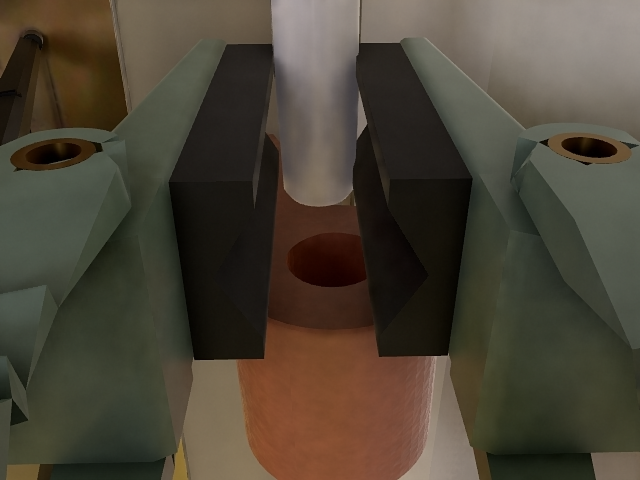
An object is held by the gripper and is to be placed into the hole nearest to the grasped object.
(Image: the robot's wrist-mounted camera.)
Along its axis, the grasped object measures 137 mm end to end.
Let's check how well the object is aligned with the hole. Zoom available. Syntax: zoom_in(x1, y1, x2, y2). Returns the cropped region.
zoom_in(40, 0, 410, 370)
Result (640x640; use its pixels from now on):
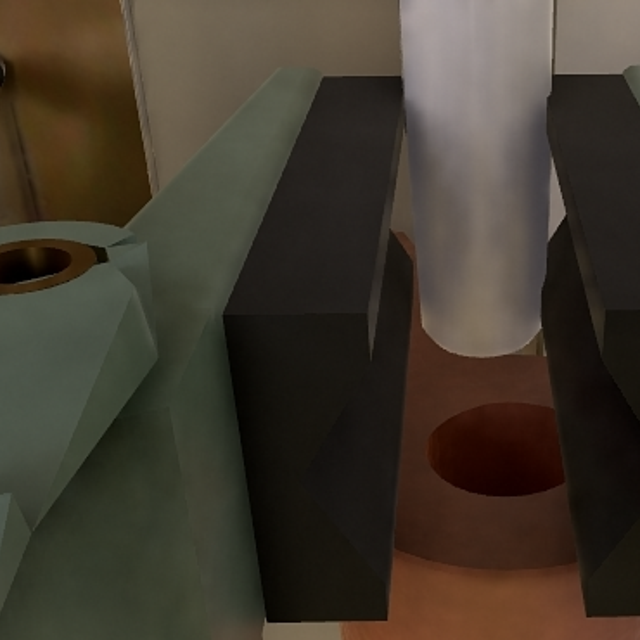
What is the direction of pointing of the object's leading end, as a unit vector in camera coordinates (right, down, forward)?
[0.02, 0.84, 0.54]
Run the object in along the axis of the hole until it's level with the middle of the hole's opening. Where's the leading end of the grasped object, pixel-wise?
(486, 432)
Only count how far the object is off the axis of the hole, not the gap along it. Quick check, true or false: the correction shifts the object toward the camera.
True
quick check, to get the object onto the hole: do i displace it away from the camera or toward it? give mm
toward the camera, 3 mm
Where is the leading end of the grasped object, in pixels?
(483, 333)
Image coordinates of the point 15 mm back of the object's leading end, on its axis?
(480, 189)
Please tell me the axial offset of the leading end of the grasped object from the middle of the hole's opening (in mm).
12
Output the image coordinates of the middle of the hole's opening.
(509, 446)
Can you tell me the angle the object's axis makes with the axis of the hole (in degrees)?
0
